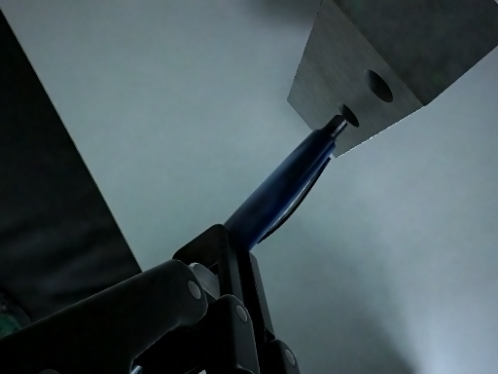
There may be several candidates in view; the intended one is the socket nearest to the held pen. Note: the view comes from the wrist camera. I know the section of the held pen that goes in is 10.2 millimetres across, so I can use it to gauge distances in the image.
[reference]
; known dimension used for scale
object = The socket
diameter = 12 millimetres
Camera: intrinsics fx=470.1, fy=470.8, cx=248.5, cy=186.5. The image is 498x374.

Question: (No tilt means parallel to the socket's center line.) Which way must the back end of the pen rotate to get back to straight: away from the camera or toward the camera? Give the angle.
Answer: Away from the camera, 8.4°
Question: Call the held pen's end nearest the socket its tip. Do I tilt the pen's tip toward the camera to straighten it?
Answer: Yes.
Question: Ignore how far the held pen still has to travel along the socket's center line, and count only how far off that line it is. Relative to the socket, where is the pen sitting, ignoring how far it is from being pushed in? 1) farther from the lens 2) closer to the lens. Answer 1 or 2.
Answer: 2
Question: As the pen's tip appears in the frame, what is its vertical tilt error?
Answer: Tip tilted up
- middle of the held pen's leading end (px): (343, 117)
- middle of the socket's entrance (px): (348, 114)
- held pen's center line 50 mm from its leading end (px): (253, 219)
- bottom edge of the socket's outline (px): (358, 127)
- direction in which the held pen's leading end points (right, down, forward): [0.66, -0.73, 0.18]
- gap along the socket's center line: 3 mm
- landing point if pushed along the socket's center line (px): (350, 112)
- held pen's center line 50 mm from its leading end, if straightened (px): (238, 206)
